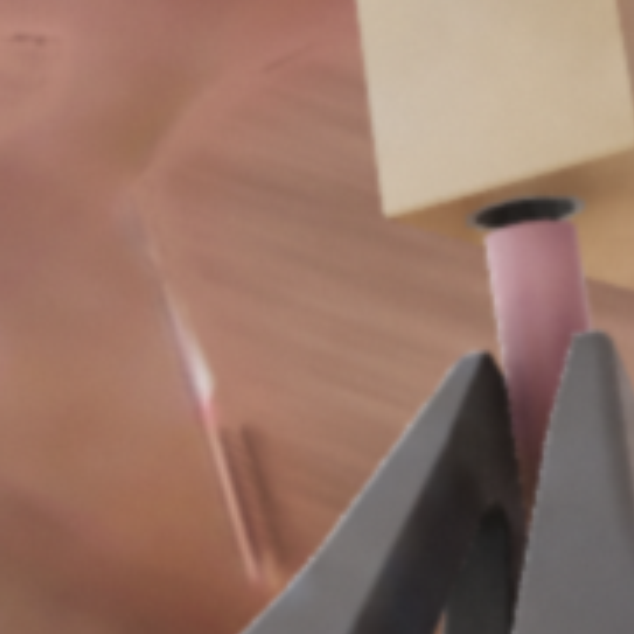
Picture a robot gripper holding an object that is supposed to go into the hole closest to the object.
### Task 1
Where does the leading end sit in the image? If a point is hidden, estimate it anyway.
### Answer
(530, 233)
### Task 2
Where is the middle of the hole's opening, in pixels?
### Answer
(525, 213)
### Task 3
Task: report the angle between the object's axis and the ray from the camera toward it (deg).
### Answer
76°
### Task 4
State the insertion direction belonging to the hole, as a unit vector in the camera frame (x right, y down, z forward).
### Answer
[-0.15, -0.97, 0.16]
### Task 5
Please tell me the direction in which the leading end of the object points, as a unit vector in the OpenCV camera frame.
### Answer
[-0.15, -0.97, 0.16]
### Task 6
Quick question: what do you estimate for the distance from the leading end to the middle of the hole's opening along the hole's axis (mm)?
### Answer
3.5 mm
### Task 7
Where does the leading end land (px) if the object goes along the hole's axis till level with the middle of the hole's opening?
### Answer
(526, 202)
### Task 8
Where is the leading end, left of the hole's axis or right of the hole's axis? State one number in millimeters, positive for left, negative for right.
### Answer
-0.3
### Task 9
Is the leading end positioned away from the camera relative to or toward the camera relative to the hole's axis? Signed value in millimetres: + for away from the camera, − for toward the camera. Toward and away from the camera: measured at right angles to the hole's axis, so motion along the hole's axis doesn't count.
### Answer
-4.7
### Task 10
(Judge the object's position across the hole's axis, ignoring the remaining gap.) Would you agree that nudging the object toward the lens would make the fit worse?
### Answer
Yes
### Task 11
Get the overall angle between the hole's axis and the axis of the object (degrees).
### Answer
0°
